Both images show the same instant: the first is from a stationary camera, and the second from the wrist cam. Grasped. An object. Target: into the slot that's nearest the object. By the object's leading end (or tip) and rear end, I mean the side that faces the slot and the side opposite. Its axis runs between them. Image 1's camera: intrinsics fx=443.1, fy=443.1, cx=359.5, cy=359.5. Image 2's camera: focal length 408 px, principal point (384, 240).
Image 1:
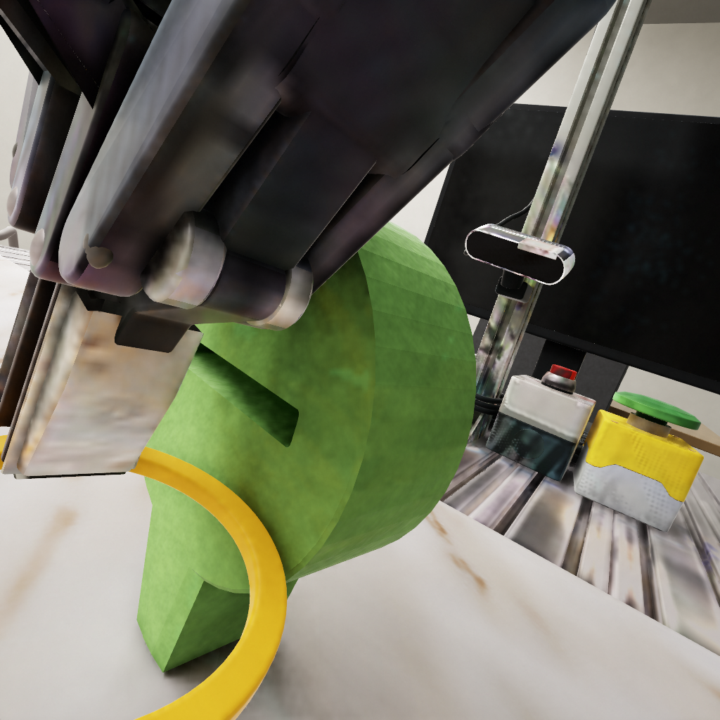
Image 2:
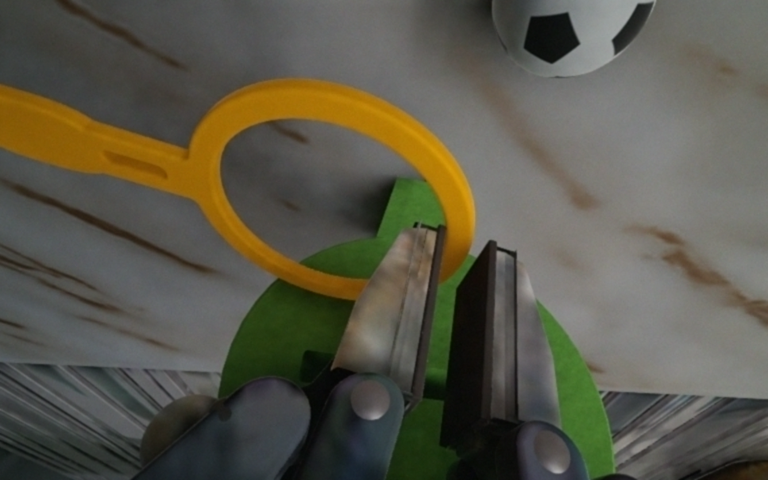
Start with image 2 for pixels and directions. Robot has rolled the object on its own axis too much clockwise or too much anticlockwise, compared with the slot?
clockwise
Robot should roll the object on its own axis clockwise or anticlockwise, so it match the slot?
anticlockwise
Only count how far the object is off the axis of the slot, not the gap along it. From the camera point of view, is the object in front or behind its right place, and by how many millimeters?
Behind, 14.2 mm
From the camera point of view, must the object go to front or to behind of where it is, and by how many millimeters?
To front, 14.2 mm
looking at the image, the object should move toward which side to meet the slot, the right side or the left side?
the right side
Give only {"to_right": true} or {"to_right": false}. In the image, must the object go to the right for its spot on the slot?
{"to_right": true}
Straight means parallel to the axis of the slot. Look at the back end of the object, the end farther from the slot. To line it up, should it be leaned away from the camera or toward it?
Away
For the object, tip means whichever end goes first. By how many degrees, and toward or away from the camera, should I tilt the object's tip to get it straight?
4.7 degrees, toward the camera.
